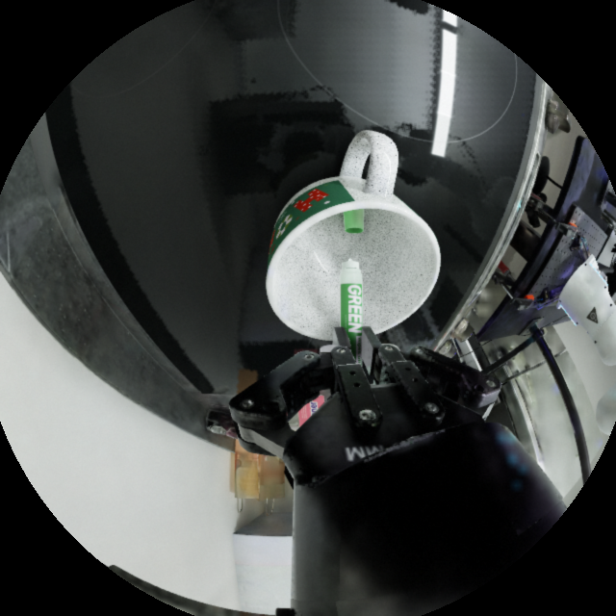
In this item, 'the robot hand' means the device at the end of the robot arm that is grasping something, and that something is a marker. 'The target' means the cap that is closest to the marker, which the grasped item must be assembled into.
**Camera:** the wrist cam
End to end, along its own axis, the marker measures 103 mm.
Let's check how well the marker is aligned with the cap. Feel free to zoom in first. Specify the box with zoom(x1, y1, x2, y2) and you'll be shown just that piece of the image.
zoom(270, 200, 400, 330)
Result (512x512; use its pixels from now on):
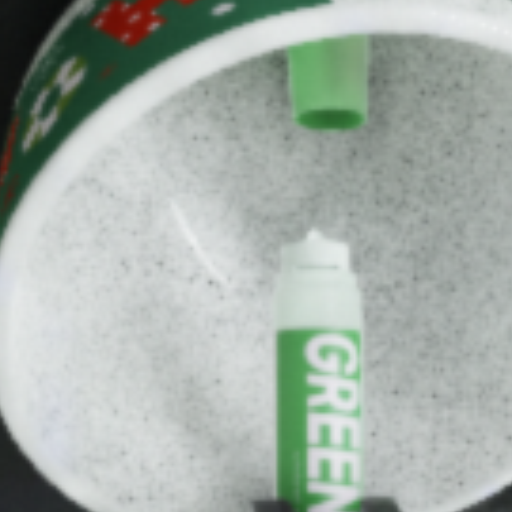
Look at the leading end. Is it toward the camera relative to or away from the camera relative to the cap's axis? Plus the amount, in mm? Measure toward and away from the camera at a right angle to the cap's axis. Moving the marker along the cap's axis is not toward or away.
Hard to tell from this view: probably between 8.0 mm toward and 2.0 mm away. I'd look again from closer, or from another side.
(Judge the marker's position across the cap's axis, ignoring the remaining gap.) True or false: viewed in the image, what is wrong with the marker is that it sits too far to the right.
False
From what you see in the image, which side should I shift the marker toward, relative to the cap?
The right
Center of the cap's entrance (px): [330, 119]
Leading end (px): [314, 229]
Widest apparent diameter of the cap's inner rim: 68 px
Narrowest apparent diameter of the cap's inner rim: 22 px
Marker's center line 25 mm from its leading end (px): [317, 353]
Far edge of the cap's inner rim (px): [330, 130]
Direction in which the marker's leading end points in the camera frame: [0.00, -1.00, 0.02]
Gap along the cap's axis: 24.9 mm
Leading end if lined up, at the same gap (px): [332, 233]
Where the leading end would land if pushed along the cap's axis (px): [312, 113]
